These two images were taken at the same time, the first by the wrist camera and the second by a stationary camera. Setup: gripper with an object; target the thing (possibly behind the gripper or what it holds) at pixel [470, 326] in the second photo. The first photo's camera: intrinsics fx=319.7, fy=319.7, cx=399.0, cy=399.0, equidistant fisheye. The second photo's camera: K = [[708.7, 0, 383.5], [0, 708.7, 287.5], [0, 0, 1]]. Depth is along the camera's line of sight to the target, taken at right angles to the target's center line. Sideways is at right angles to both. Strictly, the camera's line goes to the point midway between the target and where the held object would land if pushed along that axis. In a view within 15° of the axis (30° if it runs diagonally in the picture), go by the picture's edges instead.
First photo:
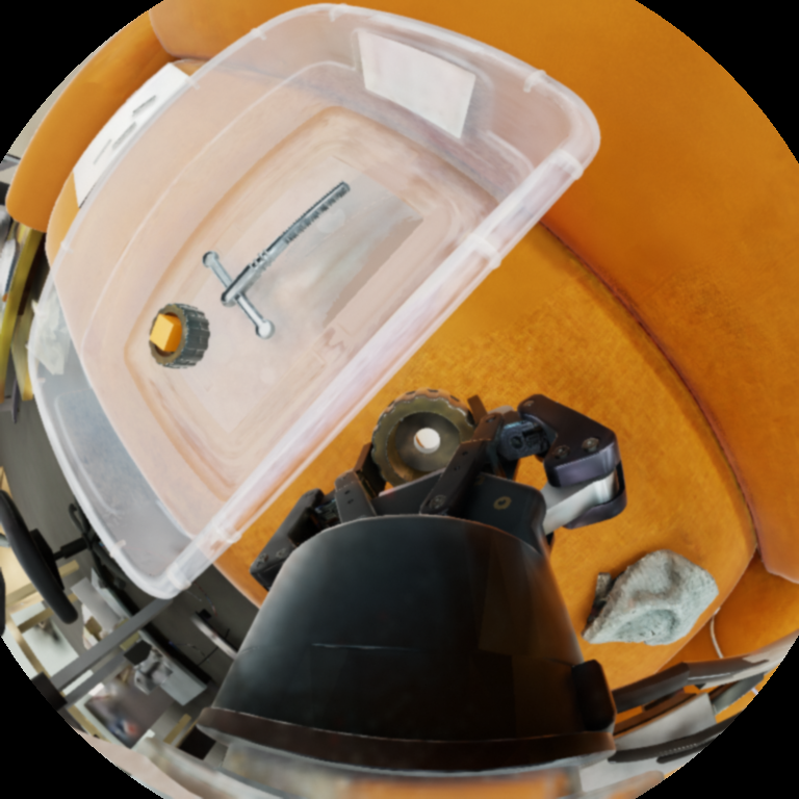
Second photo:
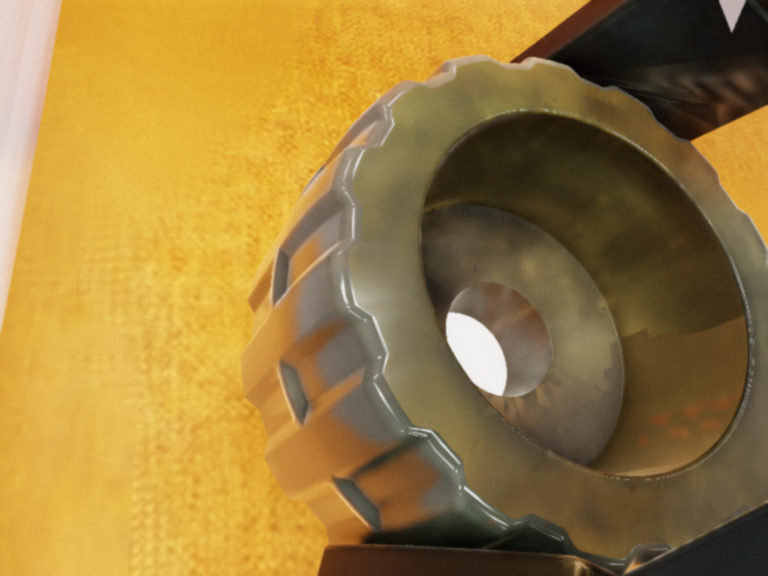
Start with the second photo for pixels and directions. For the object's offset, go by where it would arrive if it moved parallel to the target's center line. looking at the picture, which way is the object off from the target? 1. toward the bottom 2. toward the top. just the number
1
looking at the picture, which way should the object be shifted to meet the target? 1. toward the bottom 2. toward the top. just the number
2
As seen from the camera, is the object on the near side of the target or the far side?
near
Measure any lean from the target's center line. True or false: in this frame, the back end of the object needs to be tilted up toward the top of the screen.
True
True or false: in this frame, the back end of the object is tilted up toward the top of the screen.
False
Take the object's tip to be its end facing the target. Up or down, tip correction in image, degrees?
Down 2°
